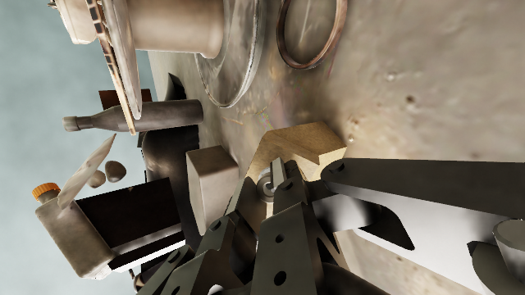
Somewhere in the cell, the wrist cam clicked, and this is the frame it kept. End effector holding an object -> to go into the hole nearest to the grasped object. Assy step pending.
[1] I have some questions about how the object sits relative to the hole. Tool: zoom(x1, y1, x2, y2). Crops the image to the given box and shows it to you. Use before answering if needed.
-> zoom(220, 110, 320, 210)
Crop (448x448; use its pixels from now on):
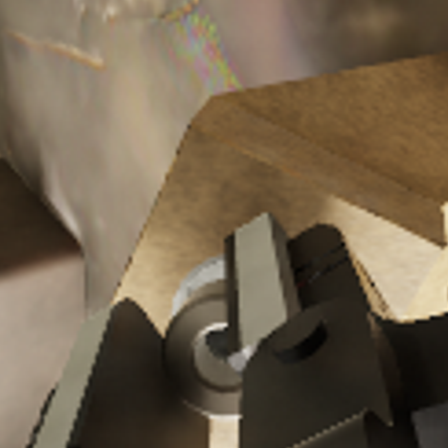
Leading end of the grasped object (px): (233, 335)
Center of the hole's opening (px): (249, 325)
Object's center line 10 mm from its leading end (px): (224, 356)
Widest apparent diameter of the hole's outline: 149 px
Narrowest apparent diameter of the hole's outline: 128 px
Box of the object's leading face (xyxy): [174, 276, 293, 393]
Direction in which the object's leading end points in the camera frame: [0.16, -0.09, 0.98]
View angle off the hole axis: 31°
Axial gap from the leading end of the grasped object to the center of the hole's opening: 4.9 mm
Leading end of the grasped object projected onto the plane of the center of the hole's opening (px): (239, 318)
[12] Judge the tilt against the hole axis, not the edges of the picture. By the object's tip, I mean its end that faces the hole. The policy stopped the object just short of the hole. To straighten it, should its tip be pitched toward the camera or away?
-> Its tip should be pitched toward the camera.
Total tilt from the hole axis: 14°
